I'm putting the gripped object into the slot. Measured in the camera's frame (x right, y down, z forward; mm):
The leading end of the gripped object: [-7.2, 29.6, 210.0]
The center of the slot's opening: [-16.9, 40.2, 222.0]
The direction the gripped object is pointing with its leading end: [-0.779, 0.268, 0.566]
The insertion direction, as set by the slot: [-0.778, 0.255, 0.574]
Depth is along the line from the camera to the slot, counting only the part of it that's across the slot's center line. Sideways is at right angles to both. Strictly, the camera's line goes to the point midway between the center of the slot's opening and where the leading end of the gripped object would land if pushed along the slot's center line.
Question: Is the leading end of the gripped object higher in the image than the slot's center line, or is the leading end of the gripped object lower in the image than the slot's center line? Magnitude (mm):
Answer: Higher, 6.5 mm

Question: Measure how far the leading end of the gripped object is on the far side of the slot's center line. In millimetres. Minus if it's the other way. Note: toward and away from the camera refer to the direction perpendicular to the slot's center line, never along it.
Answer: -3.8

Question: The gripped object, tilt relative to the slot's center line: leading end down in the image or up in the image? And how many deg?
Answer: Down, 1 degree
